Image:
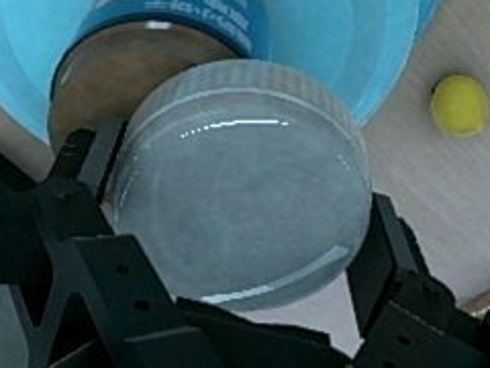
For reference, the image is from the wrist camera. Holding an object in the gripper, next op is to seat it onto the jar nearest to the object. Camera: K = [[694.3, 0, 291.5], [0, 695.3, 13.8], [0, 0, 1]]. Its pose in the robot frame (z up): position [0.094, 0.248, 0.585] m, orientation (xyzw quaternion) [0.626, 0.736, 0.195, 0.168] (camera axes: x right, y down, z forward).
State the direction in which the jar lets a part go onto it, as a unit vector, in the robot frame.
[0.00, 0.00, -1.00]

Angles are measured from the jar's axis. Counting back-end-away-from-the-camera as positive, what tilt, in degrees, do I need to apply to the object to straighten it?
5 degrees

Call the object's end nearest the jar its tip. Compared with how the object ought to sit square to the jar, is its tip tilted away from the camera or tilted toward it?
Away from the camera

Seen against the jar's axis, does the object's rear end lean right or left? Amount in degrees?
0°

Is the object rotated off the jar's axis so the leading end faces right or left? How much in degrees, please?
0°

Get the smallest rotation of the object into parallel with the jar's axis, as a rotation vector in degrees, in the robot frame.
[0, 5, 0]

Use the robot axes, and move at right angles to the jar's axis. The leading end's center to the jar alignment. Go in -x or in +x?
+x

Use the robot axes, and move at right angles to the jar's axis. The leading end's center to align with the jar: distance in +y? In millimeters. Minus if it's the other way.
-28

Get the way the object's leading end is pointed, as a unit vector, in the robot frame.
[0.09, -0.01, -1.00]

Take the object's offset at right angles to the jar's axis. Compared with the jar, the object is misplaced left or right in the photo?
Right
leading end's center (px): (244, 165)
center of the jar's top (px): (152, 139)
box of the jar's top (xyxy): [47, 52, 255, 214]
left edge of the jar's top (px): (46, 122)
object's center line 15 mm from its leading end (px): (242, 199)
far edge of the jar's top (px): (141, 213)
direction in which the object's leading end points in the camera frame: [-0.02, -0.42, 0.91]
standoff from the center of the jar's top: 9 mm
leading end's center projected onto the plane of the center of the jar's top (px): (246, 144)
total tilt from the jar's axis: 5°
